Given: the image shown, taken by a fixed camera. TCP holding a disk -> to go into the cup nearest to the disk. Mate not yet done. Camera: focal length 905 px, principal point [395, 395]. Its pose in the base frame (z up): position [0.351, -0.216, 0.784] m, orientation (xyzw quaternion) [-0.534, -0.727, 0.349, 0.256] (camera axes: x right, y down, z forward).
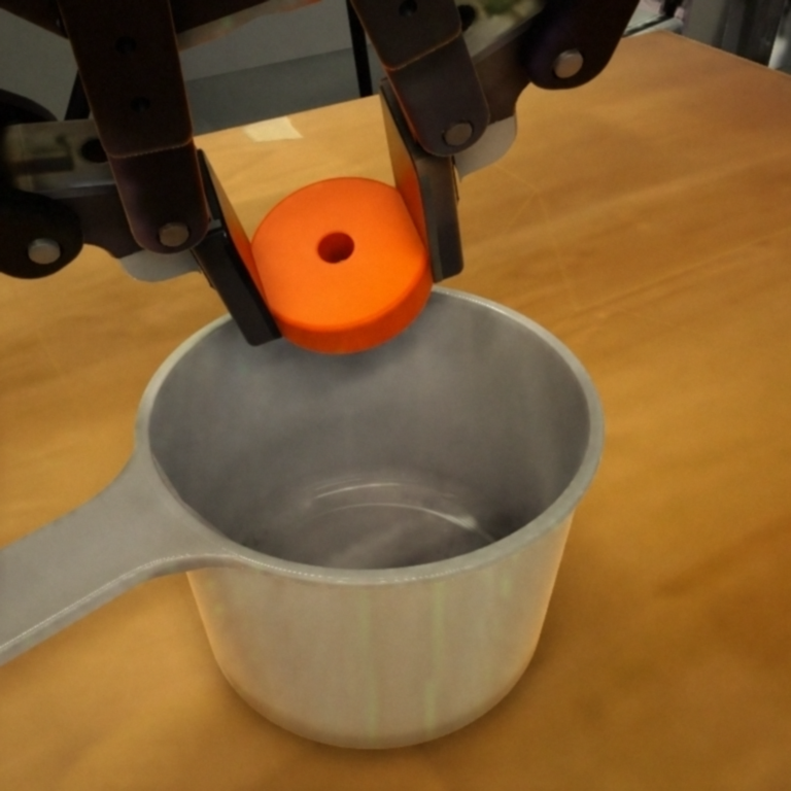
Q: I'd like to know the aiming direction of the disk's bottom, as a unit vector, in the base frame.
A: [-0.44, 0.01, -0.90]

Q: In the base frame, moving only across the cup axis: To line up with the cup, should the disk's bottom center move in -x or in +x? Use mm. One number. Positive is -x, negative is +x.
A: -26.6

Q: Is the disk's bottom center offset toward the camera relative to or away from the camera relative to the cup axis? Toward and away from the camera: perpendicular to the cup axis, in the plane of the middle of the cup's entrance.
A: Away

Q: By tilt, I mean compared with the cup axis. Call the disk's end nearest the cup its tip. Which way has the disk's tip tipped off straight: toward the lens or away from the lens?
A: Away from the lens, by 25°.

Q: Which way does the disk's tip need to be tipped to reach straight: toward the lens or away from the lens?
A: Toward the lens, by 25°.

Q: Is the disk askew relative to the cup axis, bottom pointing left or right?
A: Right

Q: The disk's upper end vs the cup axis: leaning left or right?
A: Left

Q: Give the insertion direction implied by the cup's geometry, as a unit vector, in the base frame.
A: [0.00, 0.00, -1.00]

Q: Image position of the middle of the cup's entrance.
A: [370, 400]

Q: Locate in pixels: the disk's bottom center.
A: [346, 277]

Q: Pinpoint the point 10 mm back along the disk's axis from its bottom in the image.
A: [336, 249]

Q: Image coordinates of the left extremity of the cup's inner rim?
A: [151, 407]

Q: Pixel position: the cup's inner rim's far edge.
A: [365, 285]

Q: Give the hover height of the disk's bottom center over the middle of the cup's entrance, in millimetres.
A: 8.9 mm

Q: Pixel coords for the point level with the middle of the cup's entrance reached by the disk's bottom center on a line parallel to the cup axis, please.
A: [347, 313]

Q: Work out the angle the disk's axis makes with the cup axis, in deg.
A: 26 deg
